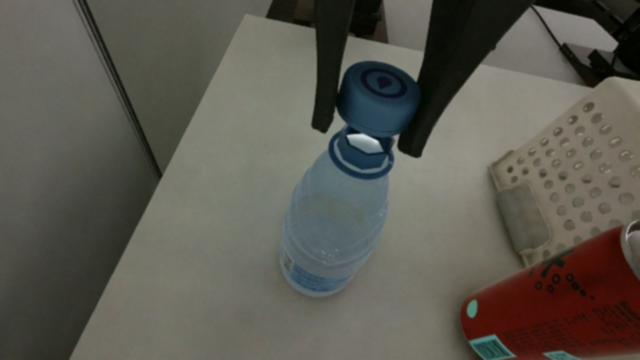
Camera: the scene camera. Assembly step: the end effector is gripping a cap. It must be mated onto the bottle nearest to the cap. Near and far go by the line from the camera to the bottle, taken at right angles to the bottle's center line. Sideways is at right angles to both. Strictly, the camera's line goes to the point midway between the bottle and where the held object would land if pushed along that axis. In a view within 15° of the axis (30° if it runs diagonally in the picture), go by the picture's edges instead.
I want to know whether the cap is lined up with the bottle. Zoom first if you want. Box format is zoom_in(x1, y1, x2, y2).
zoom_in(290, 70, 410, 190)
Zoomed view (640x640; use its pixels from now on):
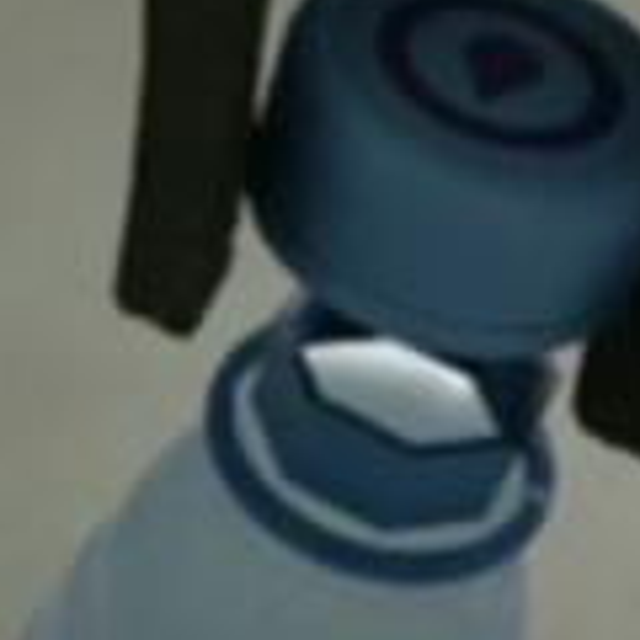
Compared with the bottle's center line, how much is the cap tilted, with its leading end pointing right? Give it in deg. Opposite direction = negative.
0
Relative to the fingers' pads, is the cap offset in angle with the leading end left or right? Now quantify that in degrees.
0°
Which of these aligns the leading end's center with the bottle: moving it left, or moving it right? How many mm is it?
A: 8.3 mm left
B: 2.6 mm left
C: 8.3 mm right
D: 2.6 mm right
D
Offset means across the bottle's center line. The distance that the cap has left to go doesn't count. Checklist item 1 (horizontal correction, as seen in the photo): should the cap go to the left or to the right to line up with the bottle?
Right
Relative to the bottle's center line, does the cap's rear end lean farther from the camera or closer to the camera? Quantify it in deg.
0°
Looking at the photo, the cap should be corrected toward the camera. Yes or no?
No
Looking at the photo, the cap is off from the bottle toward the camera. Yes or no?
Yes
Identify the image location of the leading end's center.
(440, 213)
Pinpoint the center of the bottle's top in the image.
(419, 347)
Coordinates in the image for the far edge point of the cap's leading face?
(486, 106)
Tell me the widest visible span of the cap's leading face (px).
406 px
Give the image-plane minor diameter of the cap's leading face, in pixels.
251 px
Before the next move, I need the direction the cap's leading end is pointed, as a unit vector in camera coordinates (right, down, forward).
[-0.17, 0.58, 0.79]
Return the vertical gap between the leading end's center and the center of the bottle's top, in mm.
15.0 mm
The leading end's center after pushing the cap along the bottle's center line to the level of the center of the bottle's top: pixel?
(385, 350)
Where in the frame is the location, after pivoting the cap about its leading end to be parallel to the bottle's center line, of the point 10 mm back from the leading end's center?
(484, 106)
